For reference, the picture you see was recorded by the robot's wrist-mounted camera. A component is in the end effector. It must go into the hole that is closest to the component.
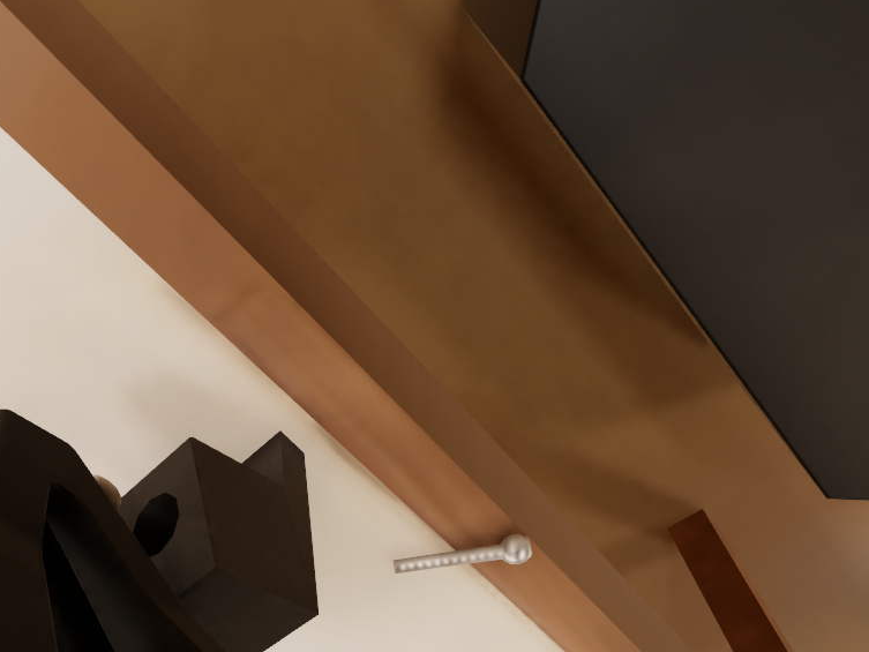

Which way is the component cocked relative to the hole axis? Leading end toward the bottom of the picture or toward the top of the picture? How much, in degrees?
down, 1°
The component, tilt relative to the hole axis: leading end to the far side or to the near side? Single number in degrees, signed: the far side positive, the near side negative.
-1
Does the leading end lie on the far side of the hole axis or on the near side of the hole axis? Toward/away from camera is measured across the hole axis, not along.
far side
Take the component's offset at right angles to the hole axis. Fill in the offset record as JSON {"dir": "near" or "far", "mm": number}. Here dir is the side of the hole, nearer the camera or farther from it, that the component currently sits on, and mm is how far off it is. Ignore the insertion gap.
{"dir": "far", "mm": 2.9}
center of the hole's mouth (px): (154, 525)
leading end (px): (113, 505)
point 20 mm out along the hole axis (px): (51, 477)
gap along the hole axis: 6.7 mm
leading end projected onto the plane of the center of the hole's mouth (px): (146, 520)
